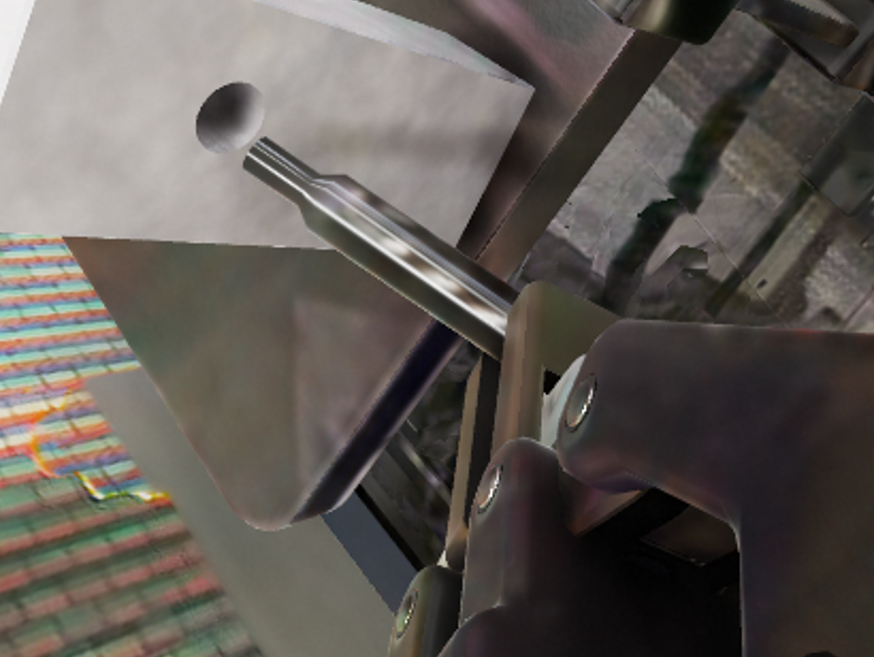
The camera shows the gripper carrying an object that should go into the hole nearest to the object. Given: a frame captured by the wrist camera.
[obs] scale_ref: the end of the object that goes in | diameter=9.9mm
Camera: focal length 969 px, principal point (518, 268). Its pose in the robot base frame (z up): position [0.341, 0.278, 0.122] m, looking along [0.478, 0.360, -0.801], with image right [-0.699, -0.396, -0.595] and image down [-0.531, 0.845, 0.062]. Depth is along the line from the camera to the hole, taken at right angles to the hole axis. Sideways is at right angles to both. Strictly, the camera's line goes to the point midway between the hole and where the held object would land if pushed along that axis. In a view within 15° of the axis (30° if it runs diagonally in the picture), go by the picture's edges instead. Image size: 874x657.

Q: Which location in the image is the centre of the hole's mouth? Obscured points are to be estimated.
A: (231, 118)
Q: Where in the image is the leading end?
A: (255, 153)
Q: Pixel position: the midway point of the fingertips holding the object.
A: (560, 354)
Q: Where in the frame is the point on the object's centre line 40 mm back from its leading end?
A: (478, 305)
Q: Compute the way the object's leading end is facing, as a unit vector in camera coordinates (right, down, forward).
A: [-0.83, -0.56, 0.06]
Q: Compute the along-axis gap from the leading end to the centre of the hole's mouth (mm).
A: 4.5 mm
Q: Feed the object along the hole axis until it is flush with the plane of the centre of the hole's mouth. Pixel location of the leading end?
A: (238, 139)
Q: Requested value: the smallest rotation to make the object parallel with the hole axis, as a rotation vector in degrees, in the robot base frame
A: [0, 24, 7]
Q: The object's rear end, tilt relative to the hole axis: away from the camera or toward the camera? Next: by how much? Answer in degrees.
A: away, 25 deg
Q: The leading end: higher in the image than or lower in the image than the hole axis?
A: lower
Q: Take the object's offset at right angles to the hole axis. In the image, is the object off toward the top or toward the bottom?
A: Bottom
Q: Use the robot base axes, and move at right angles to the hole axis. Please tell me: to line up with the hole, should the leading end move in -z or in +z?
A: +z
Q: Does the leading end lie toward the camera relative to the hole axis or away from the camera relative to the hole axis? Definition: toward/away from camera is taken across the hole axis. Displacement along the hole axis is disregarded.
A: away
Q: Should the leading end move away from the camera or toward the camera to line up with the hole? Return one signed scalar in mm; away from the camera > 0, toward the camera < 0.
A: -3.8
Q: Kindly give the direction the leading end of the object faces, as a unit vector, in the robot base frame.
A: [0.90, -0.12, 0.41]
